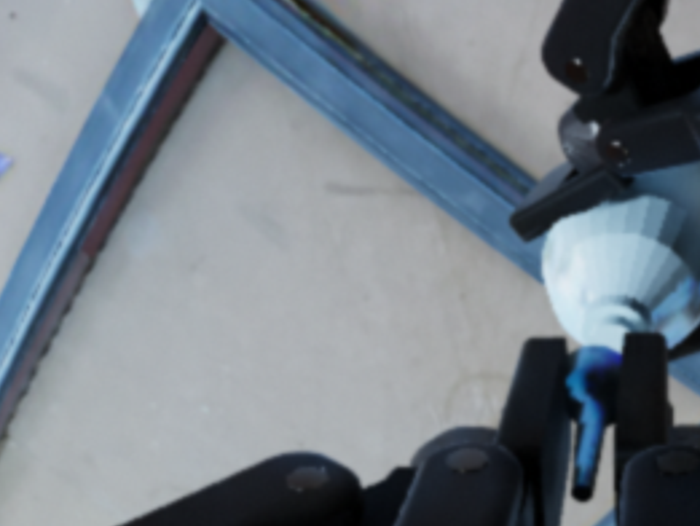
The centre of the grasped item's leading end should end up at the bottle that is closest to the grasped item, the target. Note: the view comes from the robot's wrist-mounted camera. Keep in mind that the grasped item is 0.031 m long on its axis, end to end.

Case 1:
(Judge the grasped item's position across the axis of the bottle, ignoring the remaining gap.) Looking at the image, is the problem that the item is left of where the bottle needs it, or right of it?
It's left of it.
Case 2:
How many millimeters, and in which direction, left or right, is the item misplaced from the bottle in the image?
1.6 mm, left
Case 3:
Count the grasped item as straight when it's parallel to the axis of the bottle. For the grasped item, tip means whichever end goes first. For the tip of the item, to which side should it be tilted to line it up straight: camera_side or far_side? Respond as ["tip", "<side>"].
["tip", "camera_side"]
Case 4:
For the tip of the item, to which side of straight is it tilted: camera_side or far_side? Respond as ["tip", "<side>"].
["tip", "far_side"]
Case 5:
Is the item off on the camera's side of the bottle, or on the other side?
the camera's side
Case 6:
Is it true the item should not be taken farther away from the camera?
No
